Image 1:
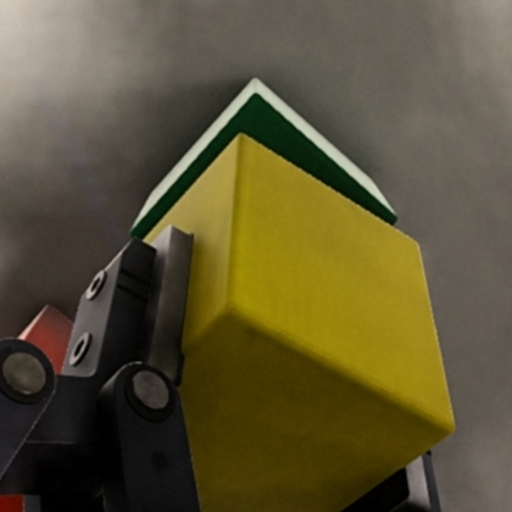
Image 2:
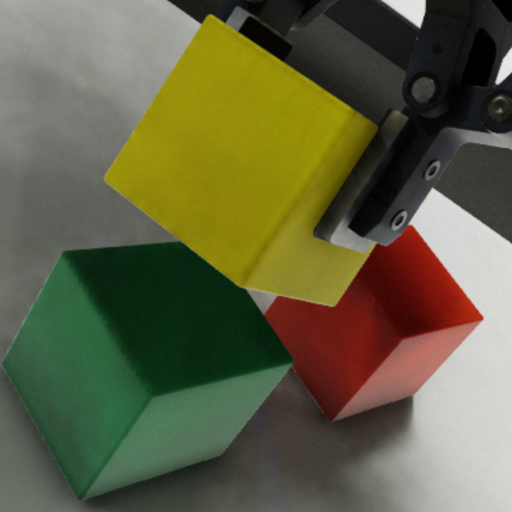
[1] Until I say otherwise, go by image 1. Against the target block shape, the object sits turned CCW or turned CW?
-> CCW

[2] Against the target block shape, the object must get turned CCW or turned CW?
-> CW

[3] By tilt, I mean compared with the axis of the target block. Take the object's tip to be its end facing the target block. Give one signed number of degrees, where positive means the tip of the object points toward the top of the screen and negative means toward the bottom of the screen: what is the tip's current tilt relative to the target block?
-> 26

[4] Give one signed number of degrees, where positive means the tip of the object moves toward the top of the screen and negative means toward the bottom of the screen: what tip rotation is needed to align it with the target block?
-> -26
